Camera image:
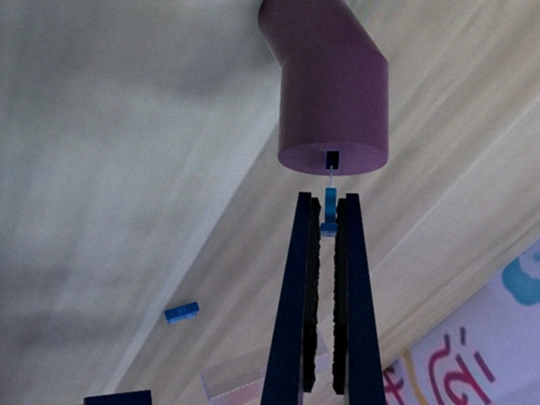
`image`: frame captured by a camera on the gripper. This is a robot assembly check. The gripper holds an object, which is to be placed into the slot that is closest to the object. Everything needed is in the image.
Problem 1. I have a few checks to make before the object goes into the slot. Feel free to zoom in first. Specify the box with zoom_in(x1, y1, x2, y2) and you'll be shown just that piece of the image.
zoom_in(250, 120, 390, 260)
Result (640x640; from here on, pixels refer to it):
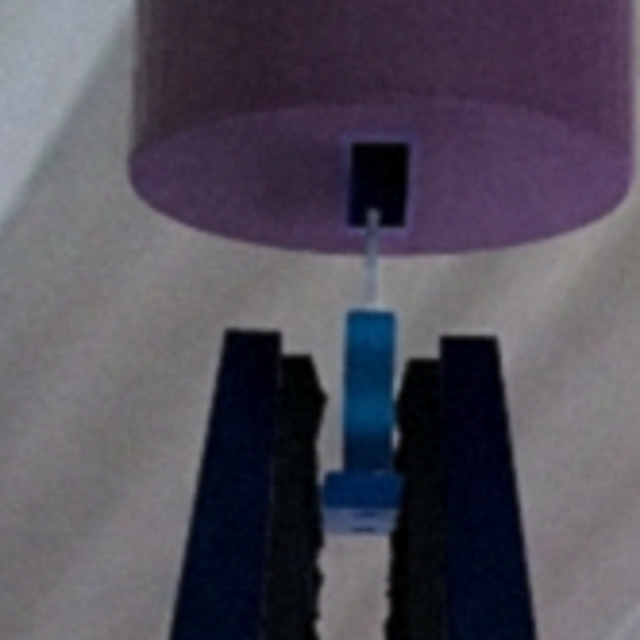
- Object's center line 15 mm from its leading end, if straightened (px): (366, 457)
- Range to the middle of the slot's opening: 18.4 cm

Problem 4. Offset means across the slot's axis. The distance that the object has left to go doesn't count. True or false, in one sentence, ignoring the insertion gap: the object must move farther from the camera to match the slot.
True, it must move farther from the camera.

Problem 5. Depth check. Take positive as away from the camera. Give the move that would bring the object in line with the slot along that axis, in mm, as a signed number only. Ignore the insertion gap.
+4.5
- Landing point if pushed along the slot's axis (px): (373, 165)
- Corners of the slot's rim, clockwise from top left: (346, 142), (410, 143), (405, 227), (347, 226)
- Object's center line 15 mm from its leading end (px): (366, 461)
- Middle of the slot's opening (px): (377, 187)
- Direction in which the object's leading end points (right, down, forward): [0.04, -0.99, 0.14]

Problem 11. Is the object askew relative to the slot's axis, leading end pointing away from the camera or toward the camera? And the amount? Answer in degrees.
Toward, 5°

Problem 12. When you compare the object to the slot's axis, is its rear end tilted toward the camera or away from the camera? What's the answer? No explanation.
Away
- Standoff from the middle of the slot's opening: 4.4 mm
